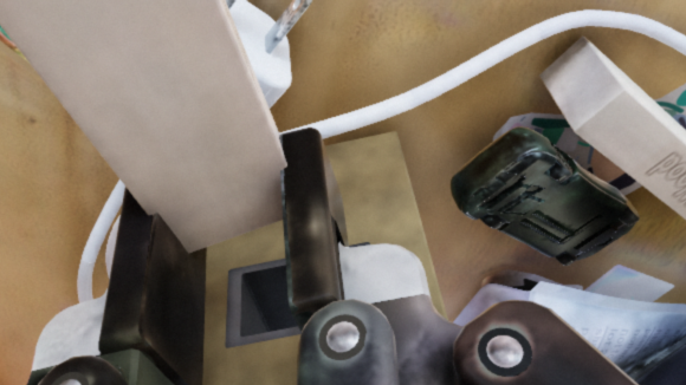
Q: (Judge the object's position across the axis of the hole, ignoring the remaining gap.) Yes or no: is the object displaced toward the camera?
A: Yes
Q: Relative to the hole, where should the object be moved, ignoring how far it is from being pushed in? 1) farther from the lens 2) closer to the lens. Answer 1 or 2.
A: 1
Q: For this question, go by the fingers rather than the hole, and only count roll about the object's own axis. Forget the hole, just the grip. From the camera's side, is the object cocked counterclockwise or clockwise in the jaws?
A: counterclockwise
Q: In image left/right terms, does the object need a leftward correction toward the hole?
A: No
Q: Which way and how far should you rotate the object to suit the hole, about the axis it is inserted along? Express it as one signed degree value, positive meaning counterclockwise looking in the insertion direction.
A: -8.8°
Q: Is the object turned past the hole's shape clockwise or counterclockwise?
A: counterclockwise
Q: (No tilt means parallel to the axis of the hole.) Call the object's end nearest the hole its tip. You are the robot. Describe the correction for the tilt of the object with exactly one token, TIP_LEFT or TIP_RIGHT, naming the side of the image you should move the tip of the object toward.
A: TIP_LEFT
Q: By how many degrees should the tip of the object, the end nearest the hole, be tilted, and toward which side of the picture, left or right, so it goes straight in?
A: 4.1° to the left
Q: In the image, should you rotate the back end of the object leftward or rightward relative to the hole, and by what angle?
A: Rightward, 4.1°
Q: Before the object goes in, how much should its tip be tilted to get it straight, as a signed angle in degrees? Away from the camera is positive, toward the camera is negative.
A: -9.4°
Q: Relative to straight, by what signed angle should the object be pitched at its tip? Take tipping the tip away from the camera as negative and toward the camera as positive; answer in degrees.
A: +9.4°
